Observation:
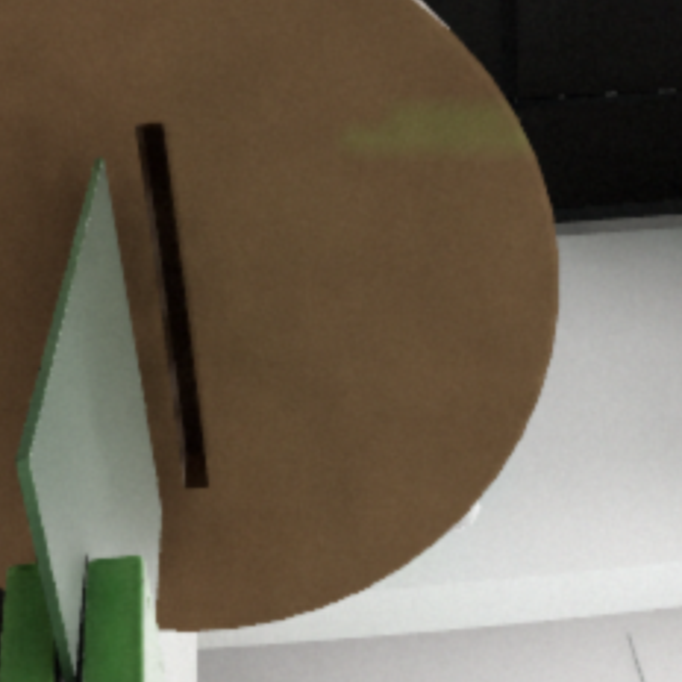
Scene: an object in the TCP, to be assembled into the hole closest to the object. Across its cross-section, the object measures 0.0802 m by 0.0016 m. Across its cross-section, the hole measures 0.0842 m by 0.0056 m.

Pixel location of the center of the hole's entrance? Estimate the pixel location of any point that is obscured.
(174, 316)
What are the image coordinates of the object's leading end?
(130, 344)
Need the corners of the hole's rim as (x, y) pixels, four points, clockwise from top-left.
(134, 125), (162, 122), (208, 487), (184, 489)
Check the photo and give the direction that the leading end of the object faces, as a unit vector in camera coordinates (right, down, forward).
[0.10, -0.45, 0.89]
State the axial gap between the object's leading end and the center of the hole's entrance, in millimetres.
11.0
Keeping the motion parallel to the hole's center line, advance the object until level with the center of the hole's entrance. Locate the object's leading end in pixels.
(134, 323)
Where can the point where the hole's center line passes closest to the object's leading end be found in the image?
(172, 337)
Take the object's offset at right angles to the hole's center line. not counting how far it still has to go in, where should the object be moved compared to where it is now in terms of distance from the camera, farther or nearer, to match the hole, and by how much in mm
nearer, 2.8 mm
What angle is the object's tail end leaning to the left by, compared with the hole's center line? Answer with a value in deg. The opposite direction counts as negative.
-1.0
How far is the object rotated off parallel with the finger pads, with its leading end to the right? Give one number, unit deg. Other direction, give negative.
2.2
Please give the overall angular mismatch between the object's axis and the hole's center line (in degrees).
1.0
